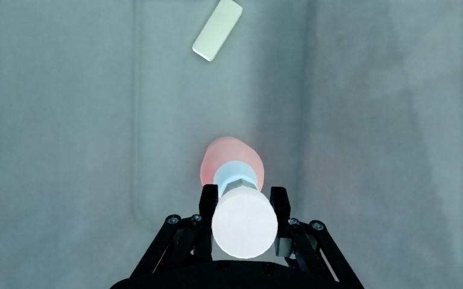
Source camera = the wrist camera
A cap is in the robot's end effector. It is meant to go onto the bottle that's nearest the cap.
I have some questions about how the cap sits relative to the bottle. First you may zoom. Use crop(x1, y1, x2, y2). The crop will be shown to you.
crop(190, 160, 310, 280)
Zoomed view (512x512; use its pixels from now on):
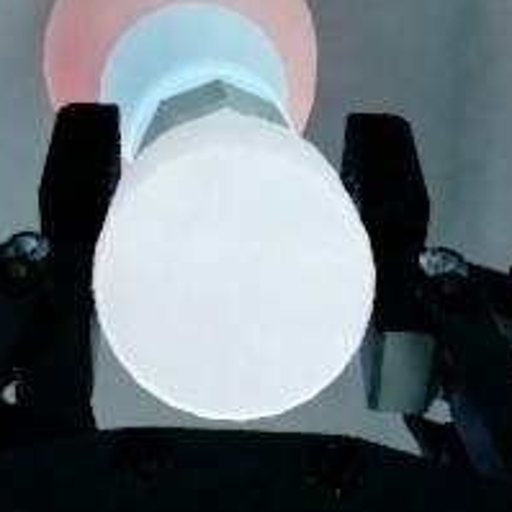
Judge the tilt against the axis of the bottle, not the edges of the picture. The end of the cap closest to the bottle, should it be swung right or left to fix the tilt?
It should be swung left.
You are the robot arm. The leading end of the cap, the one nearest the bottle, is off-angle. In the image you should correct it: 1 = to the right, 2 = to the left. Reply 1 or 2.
2
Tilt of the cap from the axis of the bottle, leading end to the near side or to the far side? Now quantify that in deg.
far side, 6°
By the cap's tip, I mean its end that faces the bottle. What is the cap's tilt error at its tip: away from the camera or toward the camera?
The tip is off by 6° away from the camera.
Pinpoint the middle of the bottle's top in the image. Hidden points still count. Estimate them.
(223, 184)
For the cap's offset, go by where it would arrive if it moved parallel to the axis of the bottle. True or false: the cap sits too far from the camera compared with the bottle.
False
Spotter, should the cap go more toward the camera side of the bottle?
No
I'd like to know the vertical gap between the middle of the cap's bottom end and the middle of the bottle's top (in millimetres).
23.6 mm
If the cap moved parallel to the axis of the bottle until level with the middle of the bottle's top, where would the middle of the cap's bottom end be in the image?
(212, 181)
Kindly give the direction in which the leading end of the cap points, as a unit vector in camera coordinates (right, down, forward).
[0.03, 0.01, 1.00]
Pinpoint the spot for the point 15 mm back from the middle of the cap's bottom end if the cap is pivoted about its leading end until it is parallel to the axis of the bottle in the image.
(246, 289)
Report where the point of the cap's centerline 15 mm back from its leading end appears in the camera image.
(233, 278)
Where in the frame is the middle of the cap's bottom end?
(230, 239)
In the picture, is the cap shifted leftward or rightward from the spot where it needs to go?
It's shifted leftward.
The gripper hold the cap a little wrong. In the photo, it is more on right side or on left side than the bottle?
Left side
